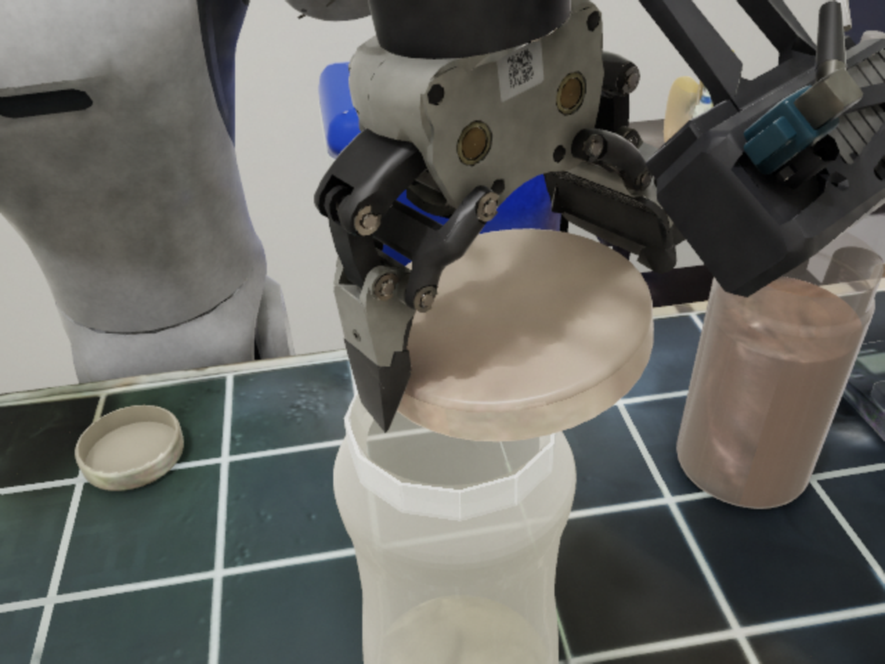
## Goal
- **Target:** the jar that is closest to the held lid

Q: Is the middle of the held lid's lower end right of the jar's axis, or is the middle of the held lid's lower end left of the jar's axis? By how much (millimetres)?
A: Right, 21 mm
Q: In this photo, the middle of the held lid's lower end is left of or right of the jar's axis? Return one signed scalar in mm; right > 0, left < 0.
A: 21
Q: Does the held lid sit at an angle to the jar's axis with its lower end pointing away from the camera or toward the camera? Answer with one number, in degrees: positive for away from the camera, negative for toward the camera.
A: 2.4
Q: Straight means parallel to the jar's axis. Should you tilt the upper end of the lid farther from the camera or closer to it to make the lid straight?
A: farther
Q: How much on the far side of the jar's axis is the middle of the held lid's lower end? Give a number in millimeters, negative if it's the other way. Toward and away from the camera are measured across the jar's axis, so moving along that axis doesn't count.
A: 26
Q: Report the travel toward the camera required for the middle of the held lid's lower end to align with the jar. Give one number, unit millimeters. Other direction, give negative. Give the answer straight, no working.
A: 26
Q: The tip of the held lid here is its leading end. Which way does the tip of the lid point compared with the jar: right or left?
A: Right
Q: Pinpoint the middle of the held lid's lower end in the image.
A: (509, 341)
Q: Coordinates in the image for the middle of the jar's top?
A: (451, 411)
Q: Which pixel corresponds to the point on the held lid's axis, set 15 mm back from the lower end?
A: (504, 310)
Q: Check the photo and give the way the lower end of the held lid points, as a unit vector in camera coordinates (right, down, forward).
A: [0.16, 0.77, 0.62]
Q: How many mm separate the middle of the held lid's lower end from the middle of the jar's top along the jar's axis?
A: 12 mm
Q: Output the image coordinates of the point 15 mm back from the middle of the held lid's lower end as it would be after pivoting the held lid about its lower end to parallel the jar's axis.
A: (509, 309)
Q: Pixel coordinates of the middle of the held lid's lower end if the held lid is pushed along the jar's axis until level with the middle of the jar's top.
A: (508, 366)
